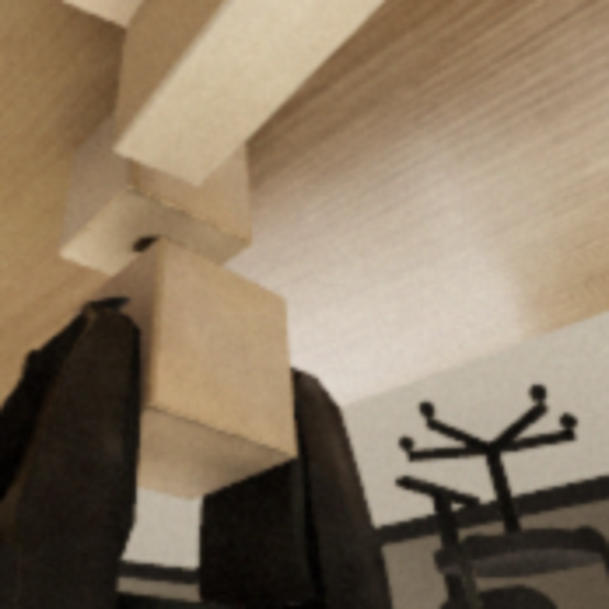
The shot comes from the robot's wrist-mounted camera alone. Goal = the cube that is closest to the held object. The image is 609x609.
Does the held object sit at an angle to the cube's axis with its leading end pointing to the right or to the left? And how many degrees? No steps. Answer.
right, 1.0°

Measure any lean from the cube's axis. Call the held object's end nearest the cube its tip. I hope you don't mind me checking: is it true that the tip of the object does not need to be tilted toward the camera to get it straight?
No

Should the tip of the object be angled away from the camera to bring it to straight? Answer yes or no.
no

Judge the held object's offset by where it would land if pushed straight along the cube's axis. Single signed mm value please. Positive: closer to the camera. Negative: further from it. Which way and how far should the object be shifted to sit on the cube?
-3.0

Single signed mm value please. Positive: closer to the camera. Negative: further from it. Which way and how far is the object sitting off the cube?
3.0

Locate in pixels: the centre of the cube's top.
(155, 251)

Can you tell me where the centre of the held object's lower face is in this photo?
(180, 303)

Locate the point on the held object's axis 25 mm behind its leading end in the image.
(175, 431)

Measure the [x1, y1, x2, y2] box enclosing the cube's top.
[54, 187, 258, 301]

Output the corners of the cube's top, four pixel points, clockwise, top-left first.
(54, 257), (130, 187), (258, 245), (175, 301)

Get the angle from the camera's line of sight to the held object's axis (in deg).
57.6°

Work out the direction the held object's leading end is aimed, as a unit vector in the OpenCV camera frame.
[-0.02, -0.74, 0.67]

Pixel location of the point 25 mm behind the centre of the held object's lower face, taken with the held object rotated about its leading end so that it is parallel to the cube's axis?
(177, 434)

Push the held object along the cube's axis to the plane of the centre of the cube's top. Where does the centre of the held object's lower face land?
(181, 244)
